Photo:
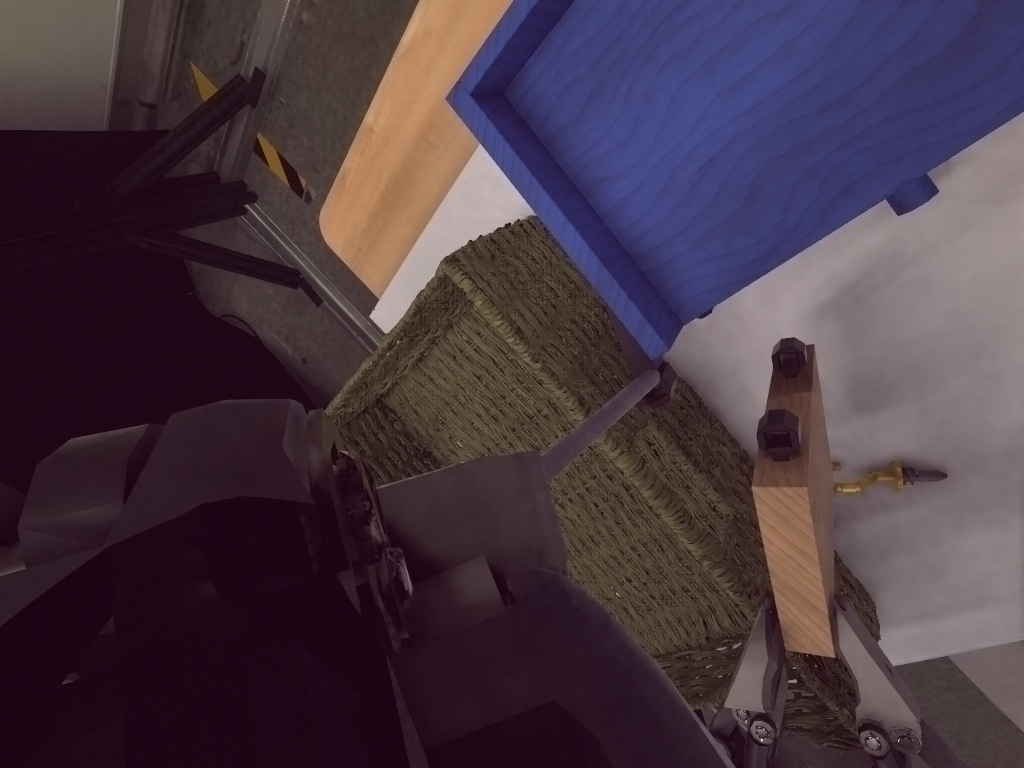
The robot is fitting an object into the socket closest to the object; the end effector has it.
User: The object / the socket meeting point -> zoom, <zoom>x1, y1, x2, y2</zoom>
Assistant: <zoom>600, 300, 720, 420</zoom>
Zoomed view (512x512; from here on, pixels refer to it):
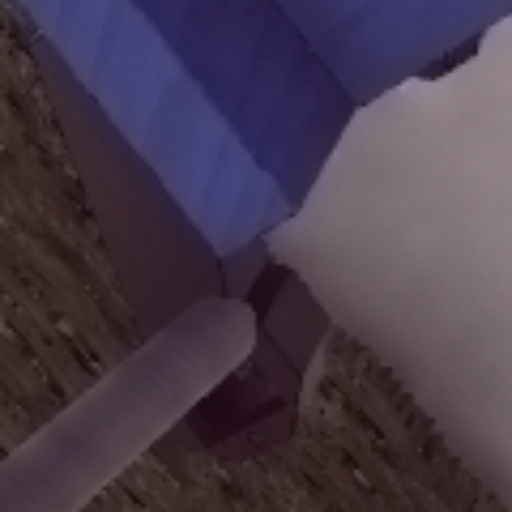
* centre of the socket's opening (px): (217, 389)
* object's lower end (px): (236, 316)
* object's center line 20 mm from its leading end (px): (148, 392)
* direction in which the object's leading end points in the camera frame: [0.55, -0.31, 0.78]
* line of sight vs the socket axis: 31 degrees
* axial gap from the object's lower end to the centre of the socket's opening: 3.2 mm
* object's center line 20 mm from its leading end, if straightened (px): (172, 428)
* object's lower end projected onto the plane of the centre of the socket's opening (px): (245, 300)
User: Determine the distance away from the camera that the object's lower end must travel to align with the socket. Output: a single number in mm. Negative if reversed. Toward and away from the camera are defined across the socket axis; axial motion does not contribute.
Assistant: 9.0
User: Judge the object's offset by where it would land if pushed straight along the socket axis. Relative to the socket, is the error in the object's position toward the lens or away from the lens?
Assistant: Toward the lens
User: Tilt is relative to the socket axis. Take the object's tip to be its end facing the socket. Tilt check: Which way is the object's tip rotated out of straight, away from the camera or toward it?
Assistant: The tip is rotated 5° away from the camera.
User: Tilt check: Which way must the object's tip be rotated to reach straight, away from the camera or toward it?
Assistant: The tip must be rotated 5° toward the camera.
